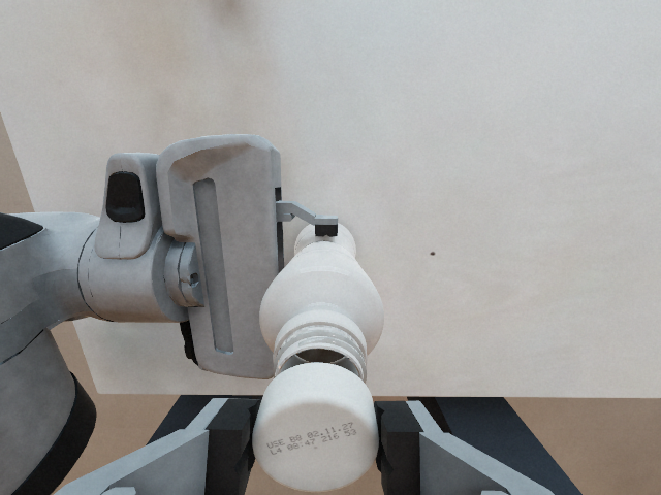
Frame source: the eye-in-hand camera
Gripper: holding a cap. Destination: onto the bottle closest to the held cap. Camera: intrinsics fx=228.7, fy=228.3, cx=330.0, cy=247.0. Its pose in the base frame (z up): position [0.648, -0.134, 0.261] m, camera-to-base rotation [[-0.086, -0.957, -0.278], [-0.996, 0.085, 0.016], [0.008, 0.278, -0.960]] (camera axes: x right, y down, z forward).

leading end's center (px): (317, 408)
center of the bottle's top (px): (319, 383)
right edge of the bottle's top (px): (364, 384)
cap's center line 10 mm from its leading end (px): (316, 438)
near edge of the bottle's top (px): (320, 345)
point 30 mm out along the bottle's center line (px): (314, 487)
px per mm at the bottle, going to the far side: 2.2
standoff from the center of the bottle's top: 6 mm
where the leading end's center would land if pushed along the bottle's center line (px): (318, 392)
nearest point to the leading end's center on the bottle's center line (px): (318, 399)
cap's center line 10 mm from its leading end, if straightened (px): (316, 439)

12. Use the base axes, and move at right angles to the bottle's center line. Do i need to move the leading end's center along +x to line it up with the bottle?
yes

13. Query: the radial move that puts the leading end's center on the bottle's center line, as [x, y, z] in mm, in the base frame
[4.1, -0.7, 0.0]

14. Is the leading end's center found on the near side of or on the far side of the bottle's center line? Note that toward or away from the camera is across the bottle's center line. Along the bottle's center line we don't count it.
far side

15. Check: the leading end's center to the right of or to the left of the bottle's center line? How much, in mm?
0 mm

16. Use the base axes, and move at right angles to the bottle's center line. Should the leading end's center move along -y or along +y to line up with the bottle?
-y

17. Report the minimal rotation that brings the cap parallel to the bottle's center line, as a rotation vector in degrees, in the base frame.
[0, -2, 0]

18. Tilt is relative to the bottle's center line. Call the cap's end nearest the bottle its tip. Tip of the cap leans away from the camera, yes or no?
Yes

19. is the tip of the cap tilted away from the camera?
yes

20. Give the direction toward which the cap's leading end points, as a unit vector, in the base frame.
[-0.04, 0.00, -1.00]
